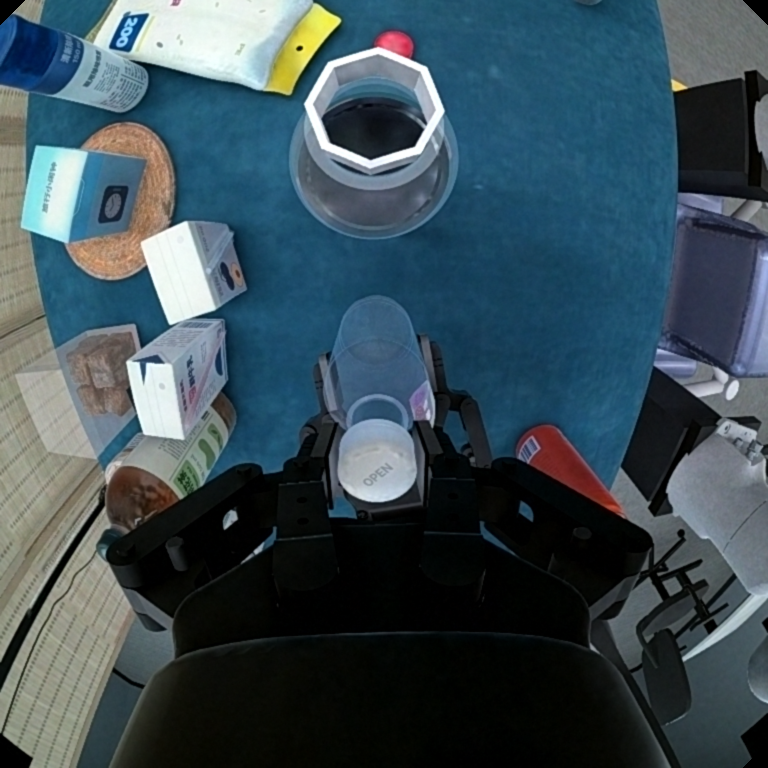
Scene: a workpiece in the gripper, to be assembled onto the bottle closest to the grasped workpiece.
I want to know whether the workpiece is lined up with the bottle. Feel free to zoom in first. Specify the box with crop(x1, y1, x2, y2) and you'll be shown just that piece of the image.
crop(290, 350, 450, 510)
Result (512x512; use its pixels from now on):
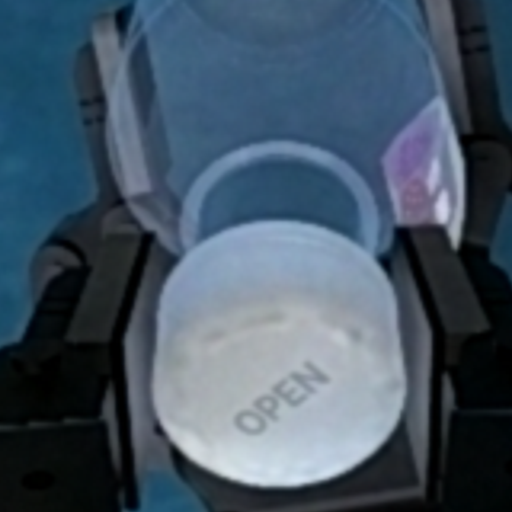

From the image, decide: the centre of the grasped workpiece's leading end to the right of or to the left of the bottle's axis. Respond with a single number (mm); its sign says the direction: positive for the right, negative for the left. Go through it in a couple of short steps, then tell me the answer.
Leading end at [277, 321], bottle at [280, 234]
Gap along the axis ≈ 18.8 mm
Pushed straight on, it lands at [276, 247]
Its miss has a component of 4.4 px to the left
Scale that way ≈ 6.59 px/mm
Offset = 4.4 / 6.59 = 0.7 mm
So: -0.7

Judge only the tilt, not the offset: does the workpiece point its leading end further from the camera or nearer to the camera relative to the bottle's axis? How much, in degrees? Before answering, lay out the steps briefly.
Leading end at [277, 321]
10 mm back along its center line: [278, 366]
If it were straight, that would be at [278, 367]
The difference has a component of 0.7 px nearer to the camera
At about 5.86 px/mm, that's 0.7 / 5.86 = 0.1 mm
Its back end leans asin(0.1 / 10) = 1° that way, so its leading end points further from the camera
So: 1 degree further

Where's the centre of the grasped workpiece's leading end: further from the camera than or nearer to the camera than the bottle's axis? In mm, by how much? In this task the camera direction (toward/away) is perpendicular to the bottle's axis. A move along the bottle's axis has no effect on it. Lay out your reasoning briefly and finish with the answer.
Leading end at [277, 321], bottle at [280, 234]
Gap along the axis ≈ 18.8 mm
Pushed straight on, it lands at [276, 247]
Its miss has a component of 13.2 px further from the camera
Scale that way ≈ 5.52 px/mm
Offset = 13.2 / 5.52 = 2.4 mm
So: 2.4 mm further
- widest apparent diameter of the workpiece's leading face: 239 px
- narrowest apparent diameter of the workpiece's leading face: 192 px
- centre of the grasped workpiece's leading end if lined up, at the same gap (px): [282, 308]
